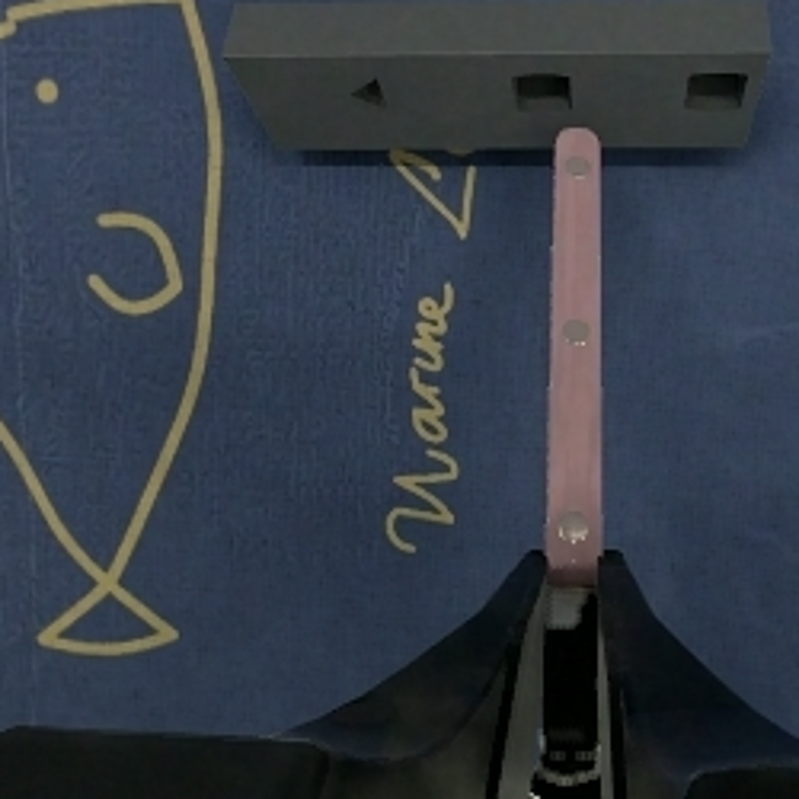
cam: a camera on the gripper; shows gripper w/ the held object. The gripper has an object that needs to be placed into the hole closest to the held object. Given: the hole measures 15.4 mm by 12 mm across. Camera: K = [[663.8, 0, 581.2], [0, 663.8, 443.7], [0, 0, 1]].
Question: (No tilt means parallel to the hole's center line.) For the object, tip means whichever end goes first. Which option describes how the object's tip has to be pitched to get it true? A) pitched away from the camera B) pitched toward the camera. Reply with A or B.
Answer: A

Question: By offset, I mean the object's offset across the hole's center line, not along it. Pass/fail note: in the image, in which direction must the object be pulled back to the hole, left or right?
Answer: Left

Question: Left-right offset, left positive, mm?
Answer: -9.7 mm
